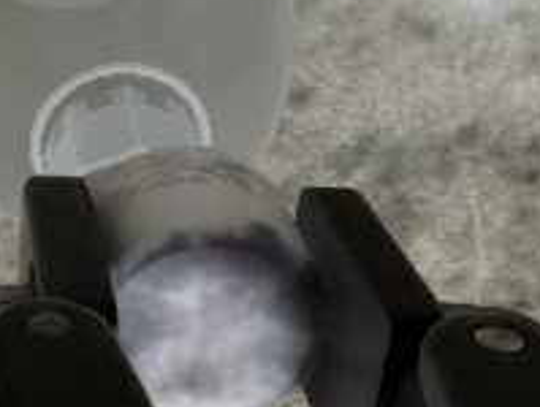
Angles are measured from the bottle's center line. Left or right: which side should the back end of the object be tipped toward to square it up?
Left
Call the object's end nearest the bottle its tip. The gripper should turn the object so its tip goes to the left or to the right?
So the tip goes to the right.
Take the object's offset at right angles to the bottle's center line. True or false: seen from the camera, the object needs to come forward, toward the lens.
False
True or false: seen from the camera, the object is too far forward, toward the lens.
True
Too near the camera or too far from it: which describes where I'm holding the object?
Too near the camera.
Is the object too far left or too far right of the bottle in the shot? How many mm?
Right, 5 mm
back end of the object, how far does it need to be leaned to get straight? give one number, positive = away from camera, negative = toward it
+5°
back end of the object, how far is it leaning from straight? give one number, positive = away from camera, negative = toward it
-5°
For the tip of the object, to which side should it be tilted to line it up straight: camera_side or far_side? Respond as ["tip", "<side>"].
["tip", "camera_side"]
